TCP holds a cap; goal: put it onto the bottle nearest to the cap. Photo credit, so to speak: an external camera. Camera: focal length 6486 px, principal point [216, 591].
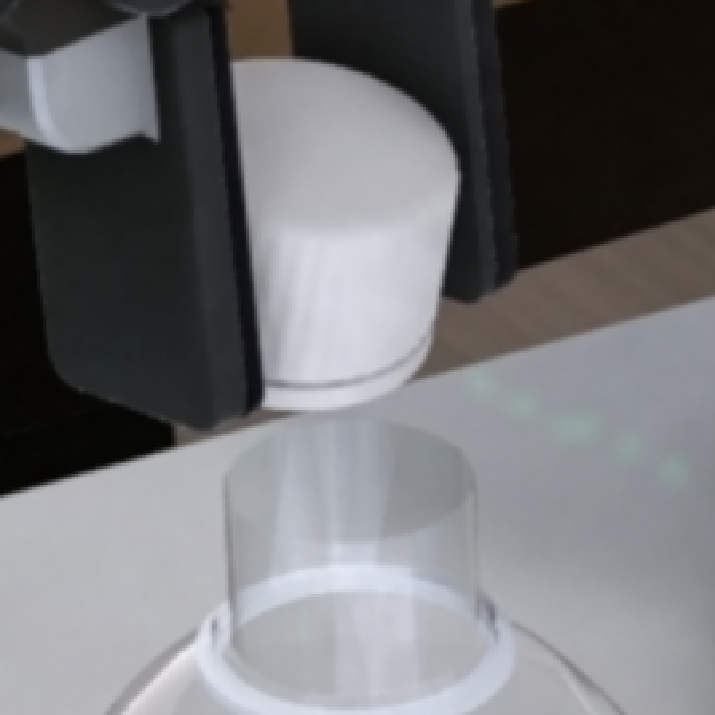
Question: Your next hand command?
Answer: Swing the cap's upper end 10° to the left and 10° away from the viewer, pivoting on its lower end. Move the cap 0.58 cm to the right and 0.34 cm toward the viewer. Then guide it straight on.
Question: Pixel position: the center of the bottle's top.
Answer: [348, 479]
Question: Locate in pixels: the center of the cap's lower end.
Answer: [275, 312]
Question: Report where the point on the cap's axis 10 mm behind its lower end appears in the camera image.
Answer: [291, 220]
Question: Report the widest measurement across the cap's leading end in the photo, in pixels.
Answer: 315
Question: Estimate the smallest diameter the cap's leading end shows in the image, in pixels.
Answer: 187
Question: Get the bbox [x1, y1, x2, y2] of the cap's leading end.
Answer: [120, 217, 431, 410]
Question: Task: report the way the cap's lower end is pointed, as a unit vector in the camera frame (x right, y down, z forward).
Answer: [-0.13, 0.76, 0.63]
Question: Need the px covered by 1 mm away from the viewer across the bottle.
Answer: 5.5
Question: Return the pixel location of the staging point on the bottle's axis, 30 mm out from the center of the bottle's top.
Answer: [338, 173]
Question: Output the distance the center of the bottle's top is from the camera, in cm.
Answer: 57.0 cm
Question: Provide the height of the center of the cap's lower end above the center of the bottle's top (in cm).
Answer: 1.51
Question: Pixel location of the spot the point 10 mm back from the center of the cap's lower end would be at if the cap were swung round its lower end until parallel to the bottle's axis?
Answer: [271, 209]
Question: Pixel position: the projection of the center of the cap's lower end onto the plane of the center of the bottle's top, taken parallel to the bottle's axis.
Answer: [281, 463]
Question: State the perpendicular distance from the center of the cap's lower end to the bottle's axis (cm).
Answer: 0.67
